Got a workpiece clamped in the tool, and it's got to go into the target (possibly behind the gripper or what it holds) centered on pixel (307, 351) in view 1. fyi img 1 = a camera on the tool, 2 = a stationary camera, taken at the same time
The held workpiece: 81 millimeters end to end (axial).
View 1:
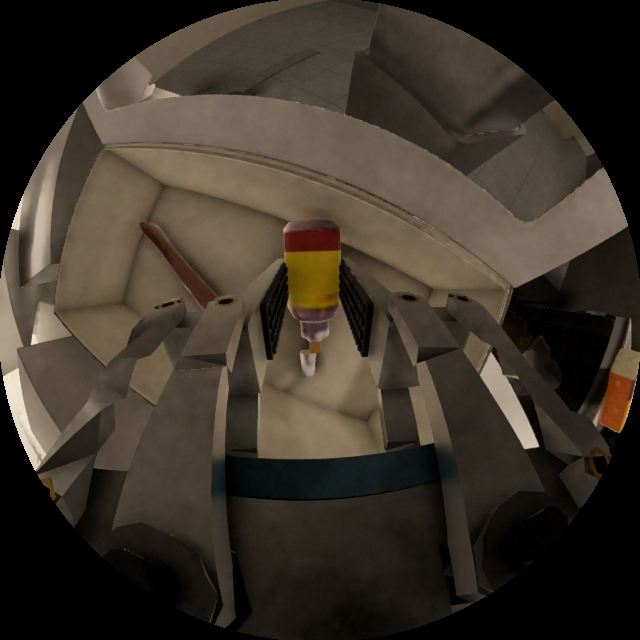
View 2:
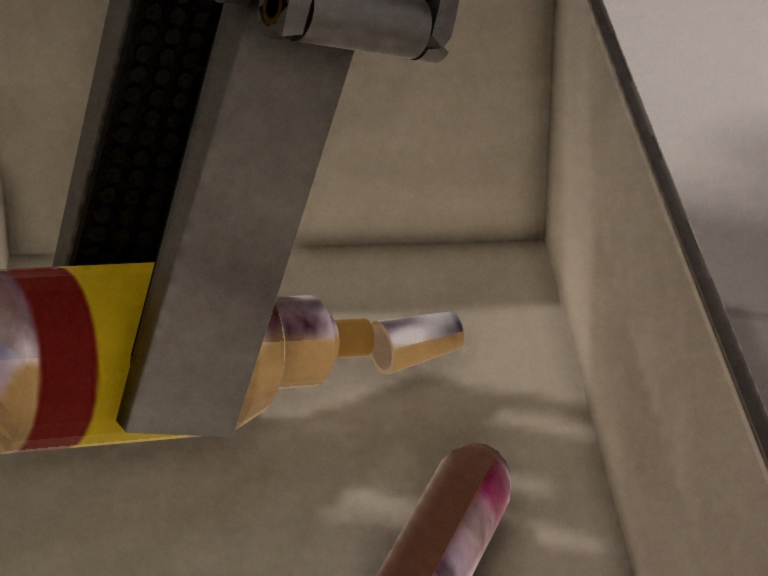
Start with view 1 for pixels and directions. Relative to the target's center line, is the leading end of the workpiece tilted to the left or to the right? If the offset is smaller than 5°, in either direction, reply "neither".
neither
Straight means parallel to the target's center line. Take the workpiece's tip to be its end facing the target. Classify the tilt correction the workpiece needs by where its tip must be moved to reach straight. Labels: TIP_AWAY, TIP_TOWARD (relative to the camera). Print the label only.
TIP_TOWARD
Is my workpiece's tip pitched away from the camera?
Yes.
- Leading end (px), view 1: (315, 350)
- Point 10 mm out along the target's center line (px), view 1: (307, 337)
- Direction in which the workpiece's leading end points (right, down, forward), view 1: [0.02, 0.94, 0.33]
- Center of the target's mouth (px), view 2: (380, 347)
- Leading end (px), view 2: (364, 337)
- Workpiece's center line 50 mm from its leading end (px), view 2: (130, 353)
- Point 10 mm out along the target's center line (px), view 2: (334, 358)
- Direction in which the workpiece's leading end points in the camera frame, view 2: [0.86, -0.05, 0.51]
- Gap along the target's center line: 1 mm
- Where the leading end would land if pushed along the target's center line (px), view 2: (368, 336)
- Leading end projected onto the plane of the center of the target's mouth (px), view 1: (315, 351)
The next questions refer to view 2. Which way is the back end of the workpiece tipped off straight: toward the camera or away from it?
The back end is tipped toward the camera.
